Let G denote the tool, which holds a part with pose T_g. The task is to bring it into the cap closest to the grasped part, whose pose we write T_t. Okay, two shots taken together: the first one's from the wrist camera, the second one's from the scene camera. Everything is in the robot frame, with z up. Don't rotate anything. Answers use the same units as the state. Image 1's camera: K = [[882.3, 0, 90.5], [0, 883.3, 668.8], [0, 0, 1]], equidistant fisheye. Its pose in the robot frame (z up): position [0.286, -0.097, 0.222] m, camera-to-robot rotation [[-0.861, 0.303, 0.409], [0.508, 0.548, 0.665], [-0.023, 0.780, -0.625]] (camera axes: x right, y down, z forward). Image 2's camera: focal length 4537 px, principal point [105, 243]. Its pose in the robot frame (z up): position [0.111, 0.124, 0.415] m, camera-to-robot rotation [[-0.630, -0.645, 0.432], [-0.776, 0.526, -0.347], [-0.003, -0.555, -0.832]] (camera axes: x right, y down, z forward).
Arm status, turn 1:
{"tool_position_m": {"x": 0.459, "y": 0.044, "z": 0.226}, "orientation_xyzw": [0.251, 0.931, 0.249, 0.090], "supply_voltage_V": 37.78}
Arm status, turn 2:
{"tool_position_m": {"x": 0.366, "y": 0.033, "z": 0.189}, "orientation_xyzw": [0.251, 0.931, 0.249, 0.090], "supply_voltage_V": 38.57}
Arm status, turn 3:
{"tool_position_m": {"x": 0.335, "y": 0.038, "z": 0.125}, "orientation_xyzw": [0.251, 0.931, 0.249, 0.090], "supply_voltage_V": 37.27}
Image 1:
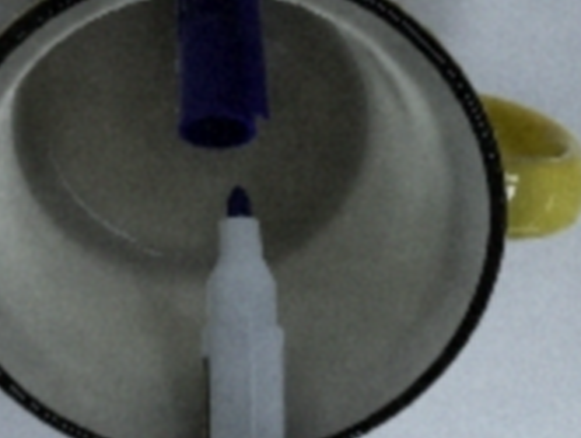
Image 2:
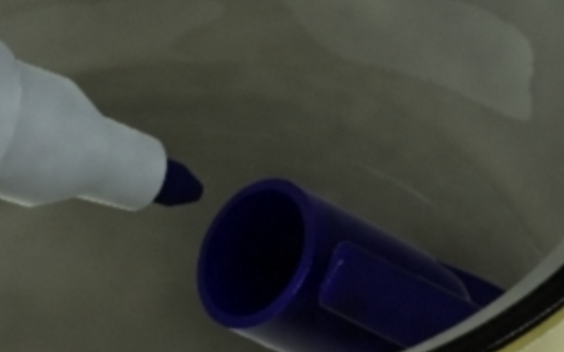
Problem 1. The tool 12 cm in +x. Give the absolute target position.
{"x": 0.455, "y": 0.038, "z": 0.125}

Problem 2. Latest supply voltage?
37.27 V
